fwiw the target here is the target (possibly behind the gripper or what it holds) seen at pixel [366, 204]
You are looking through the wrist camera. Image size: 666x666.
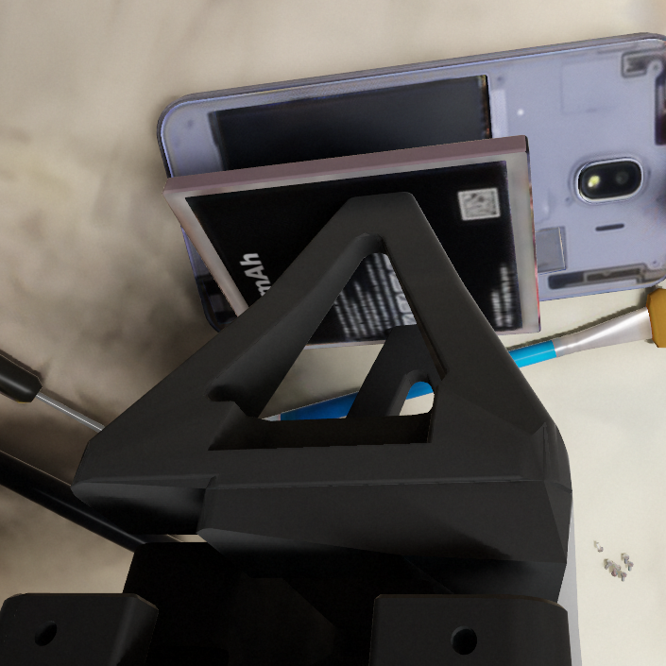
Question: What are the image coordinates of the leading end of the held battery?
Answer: (371, 254)
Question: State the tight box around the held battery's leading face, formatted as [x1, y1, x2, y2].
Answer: [165, 132, 540, 339]
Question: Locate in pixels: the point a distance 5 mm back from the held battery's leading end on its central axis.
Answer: (369, 270)
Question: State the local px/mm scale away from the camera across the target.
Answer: 3.2
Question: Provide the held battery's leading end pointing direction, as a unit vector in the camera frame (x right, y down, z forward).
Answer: [0.04, -0.77, 0.63]
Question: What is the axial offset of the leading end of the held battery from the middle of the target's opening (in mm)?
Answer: 43.1 mm
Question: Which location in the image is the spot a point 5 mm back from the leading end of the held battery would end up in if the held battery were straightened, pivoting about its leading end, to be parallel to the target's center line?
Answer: (371, 262)
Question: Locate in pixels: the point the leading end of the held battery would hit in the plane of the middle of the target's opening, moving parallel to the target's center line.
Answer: (372, 204)
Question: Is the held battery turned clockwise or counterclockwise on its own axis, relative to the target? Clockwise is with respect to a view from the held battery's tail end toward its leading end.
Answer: Counterclockwise
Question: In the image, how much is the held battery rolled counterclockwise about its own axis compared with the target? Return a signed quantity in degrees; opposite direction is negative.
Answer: 4
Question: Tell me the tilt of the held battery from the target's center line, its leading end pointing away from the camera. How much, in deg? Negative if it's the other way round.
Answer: -27
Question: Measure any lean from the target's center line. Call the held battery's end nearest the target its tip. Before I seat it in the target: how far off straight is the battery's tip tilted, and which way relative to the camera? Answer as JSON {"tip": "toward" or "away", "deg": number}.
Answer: {"tip": "toward", "deg": 27}
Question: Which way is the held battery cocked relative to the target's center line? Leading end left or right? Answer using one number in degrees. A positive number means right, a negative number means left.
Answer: 3
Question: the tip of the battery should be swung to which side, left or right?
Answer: left
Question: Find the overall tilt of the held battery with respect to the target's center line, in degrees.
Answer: 28°
